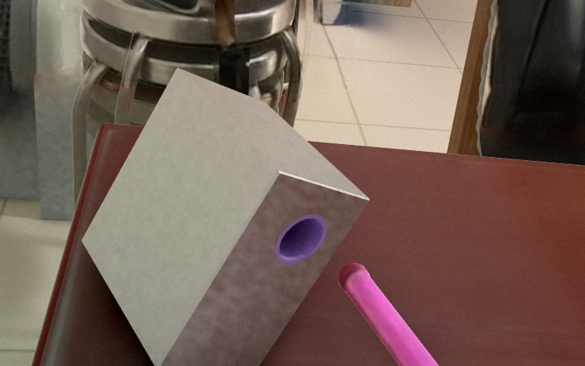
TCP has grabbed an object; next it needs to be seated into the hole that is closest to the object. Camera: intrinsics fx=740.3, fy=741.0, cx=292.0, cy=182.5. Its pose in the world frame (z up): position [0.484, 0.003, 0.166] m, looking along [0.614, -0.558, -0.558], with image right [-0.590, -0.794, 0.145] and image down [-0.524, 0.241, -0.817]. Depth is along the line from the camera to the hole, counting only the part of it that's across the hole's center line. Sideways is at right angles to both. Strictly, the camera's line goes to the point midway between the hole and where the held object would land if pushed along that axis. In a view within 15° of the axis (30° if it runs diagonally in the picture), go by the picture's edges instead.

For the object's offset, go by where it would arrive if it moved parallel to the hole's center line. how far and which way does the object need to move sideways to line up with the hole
3.3 mm left

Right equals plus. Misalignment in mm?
3.3 mm

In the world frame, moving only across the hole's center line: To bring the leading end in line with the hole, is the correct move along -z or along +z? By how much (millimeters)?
2.6 mm +z

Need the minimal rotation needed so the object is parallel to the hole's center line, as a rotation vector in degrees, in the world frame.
[0, 5, 3]

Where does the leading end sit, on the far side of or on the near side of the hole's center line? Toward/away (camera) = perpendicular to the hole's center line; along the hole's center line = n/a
Far side

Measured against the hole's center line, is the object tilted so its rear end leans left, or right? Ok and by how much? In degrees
5° left

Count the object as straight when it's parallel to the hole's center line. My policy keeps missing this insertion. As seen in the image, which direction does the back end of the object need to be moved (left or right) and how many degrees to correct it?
Right, 5 degrees

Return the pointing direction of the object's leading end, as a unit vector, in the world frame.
[0.99, -0.13, 0.08]

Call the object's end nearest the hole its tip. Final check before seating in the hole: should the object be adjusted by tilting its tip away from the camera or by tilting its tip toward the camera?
It should be adjusted by tilting its tip 2° away from the camera.

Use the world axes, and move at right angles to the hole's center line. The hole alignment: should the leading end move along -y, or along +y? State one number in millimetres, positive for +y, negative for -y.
6.4
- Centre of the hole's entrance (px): (301, 239)
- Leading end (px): (348, 271)
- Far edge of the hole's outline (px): (312, 251)
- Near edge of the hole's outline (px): (290, 228)
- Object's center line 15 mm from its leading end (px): (380, 314)
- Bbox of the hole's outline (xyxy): [279, 218, 323, 260]
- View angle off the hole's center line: 53°
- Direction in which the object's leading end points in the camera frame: [-0.47, -0.62, 0.63]
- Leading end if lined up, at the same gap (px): (329, 270)
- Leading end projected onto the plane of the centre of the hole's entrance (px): (320, 241)
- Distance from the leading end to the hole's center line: 7.0 mm
